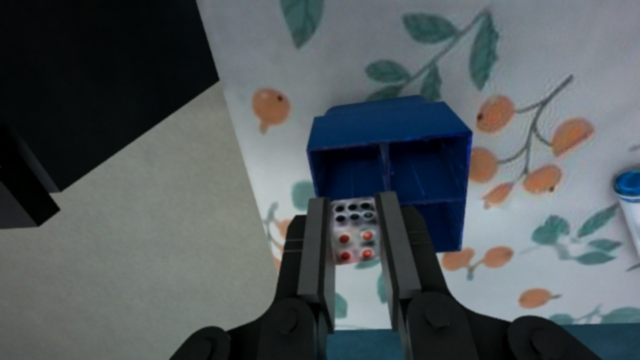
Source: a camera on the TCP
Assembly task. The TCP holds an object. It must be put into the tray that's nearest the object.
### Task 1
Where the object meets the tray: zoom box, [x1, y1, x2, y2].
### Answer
[250, 100, 420, 270]
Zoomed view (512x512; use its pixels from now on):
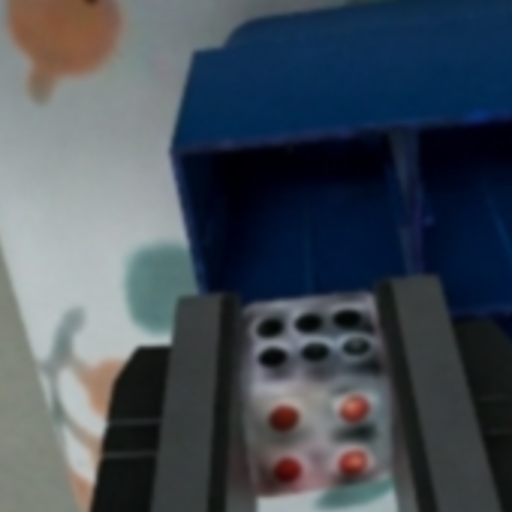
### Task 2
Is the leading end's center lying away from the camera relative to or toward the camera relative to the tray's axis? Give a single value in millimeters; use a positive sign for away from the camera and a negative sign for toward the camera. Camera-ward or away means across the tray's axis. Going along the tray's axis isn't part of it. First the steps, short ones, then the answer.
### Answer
Leading end at (311, 347), tray at (304, 238)
Gap along the axis ≈ 17.8 mm
Pushed straight in, it lands at (308, 265)
Its miss has a component of 27.2 px away from the camera
Scale that way ≈ 6.11 px/mm
Offset = 27.2 / 6.11 = 4.5 mm
=> 4.5
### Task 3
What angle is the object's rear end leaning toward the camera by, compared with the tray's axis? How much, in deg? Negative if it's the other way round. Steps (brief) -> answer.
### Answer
If it were straight, the object would be seen about 39° from end-on
It's seen about 40° from end-on
Its rear end leans 40 - 39 = 1° away from the camera, so its leading end points toward the camera
=> -1
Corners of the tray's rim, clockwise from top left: (181, 155), (408, 129), (416, 313), (215, 331)
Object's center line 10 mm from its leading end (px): (315, 404)
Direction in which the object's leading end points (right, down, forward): [0.06, -0.54, 0.84]
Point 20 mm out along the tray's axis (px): (308, 329)
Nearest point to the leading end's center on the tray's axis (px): (307, 318)
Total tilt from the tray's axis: 1°
